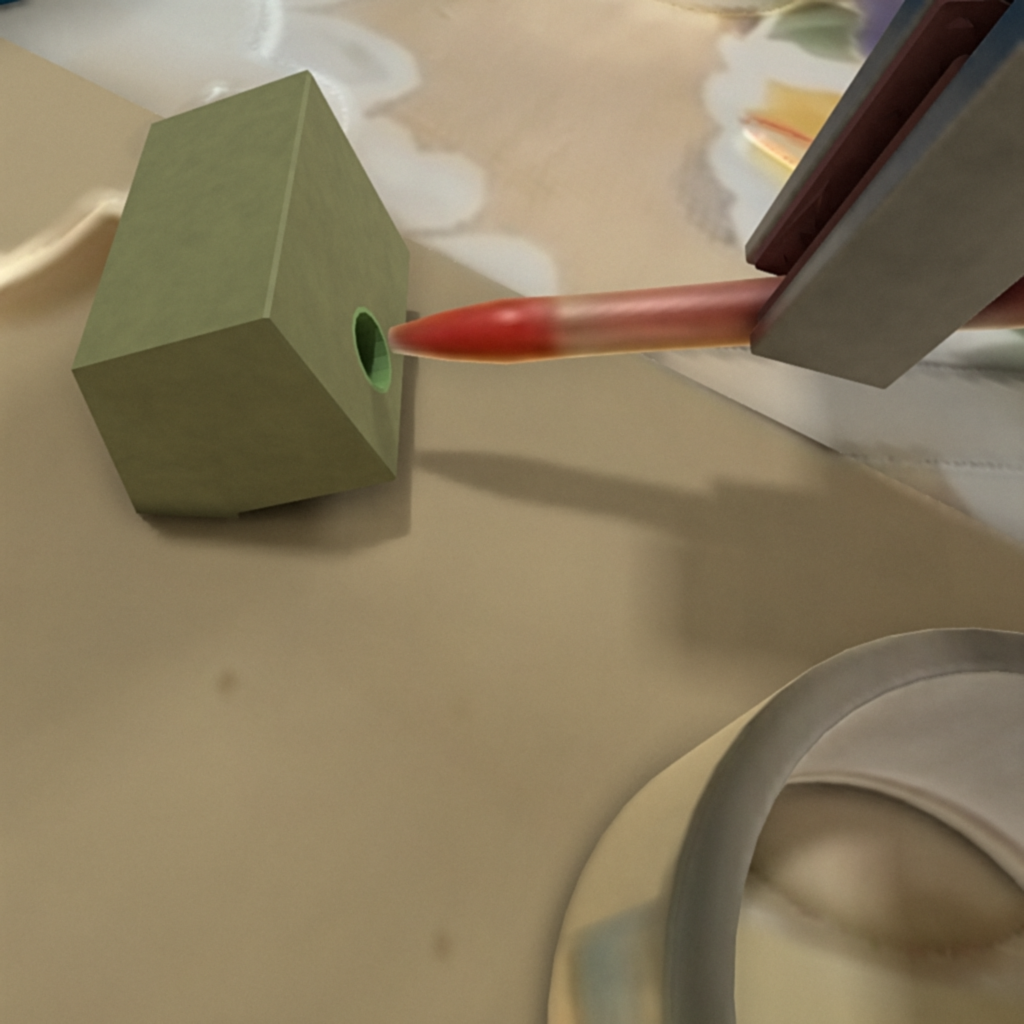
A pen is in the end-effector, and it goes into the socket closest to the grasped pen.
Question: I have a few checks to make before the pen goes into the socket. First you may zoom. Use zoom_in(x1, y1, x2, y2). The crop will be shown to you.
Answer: zoom_in(280, 160, 620, 500)
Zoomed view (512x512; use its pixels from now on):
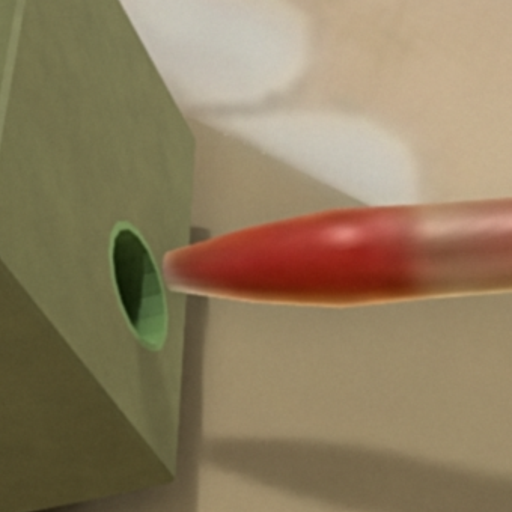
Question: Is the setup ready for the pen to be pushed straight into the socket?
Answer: Not yet. Tilt the pen's back end 8.7 deg toward the top of the picture, pivoting on its leading end. Then slide it straight in.
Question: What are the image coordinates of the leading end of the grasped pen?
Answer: (169, 271)
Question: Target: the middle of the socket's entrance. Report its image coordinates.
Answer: (139, 286)
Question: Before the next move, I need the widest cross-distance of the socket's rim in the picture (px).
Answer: 118 px
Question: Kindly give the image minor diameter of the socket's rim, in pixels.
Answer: 42 px
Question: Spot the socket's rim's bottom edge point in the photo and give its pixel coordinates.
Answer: (155, 343)
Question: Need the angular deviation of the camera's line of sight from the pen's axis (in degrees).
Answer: 69.2 deg
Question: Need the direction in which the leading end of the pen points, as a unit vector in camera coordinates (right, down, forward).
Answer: [-0.97, 0.03, 0.24]
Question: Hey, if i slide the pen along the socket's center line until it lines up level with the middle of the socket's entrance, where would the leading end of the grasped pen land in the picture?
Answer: (135, 279)
